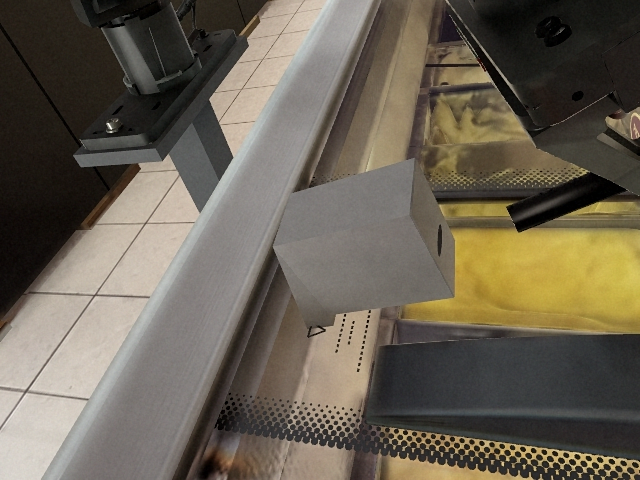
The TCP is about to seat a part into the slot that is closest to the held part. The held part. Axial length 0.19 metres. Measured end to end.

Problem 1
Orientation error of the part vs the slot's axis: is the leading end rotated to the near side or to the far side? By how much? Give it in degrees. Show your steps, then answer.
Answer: If it were straight, the part would be seen about 84° from end-on
It's seen about 92° from end-on
Its back end leans 92 - 84 = 8° to the far side, so its leading end points to the near side
So: 8 degrees to the near side
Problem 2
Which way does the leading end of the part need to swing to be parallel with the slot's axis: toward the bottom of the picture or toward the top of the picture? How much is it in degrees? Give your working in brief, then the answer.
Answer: Leading end at (511, 219)
30 mm back along its center line: (591, 187)
If it were straight, that would be at (597, 201)
The difference has a component of 15.2 px toward the top of the picture
At about 2.69 px/mm, that's 15.2 / 2.69 = 5.7 mm
Its back end leans asin(5.7 / 30) = 11° that way, so its leading end points toward the bottom of the picture
So: 11 degrees up
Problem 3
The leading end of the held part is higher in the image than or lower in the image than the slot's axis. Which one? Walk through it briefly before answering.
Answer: Leading end at (511, 219), slot at (439, 240)
Gap along the axis ≈ 29.1 mm
Pushed straight in, it lands at (440, 234)
Its miss has a component of 5.7 px toward the top of the picture
Scale that way ≈ 2.37 px/mm
Offset = 5.7 / 2.37 = 2.4 mm
So: higher
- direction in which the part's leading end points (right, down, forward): [-0.87, 0.38, 0.32]
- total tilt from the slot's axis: 14 degrees
